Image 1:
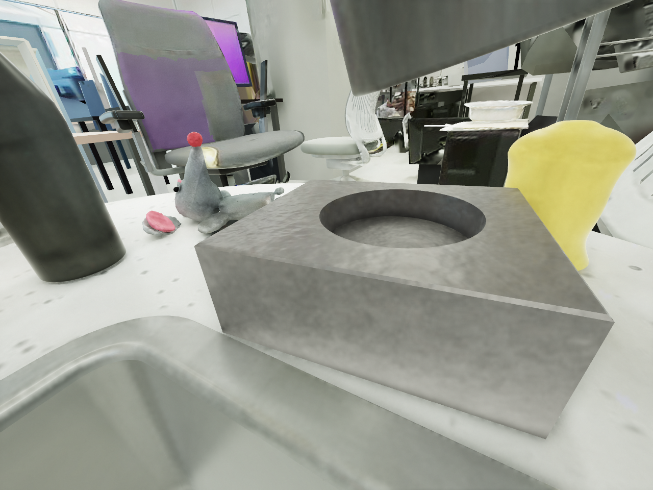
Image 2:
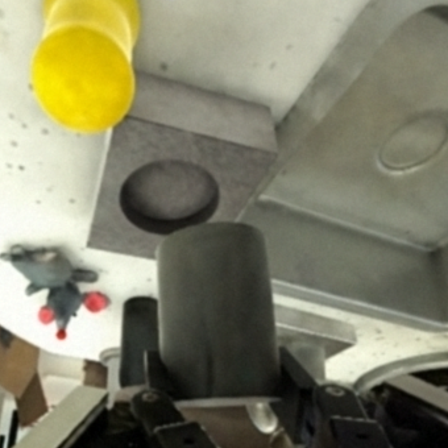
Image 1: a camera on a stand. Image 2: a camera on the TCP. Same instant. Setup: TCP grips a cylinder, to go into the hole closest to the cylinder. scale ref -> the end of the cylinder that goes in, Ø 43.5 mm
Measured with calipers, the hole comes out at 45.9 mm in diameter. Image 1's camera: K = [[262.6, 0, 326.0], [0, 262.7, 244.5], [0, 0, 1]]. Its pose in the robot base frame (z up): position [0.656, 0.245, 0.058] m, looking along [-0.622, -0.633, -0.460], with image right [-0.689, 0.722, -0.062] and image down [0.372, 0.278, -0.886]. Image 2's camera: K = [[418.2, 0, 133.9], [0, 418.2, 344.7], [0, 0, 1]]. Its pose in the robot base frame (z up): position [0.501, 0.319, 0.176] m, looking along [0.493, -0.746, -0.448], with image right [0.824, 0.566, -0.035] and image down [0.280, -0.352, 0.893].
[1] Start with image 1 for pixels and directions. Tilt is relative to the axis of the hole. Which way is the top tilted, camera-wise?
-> Toward the camera.
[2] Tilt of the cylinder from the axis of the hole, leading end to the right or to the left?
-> right
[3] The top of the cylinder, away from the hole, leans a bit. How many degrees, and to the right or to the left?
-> 13° to the left
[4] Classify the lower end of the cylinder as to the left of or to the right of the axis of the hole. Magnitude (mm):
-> right, 12 mm
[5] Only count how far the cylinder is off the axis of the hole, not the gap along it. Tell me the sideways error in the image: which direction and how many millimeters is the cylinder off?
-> Right, 12 mm
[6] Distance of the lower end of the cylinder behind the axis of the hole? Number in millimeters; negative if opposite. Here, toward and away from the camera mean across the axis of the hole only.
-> -14
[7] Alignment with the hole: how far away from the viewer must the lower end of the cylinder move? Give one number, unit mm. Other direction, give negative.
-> 14
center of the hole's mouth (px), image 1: (396, 211)
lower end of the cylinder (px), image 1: (474, 53)
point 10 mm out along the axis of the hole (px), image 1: (399, 176)
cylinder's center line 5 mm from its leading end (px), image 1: (472, 18)
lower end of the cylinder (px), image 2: (210, 247)
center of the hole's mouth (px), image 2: (169, 201)
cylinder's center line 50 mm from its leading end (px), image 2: (219, 371)
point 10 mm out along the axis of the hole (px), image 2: (169, 217)
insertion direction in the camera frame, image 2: [0.04, -0.89, 0.45]
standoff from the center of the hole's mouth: 35 mm
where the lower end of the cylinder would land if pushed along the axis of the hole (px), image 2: (206, 185)
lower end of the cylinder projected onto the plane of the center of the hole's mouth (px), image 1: (445, 234)
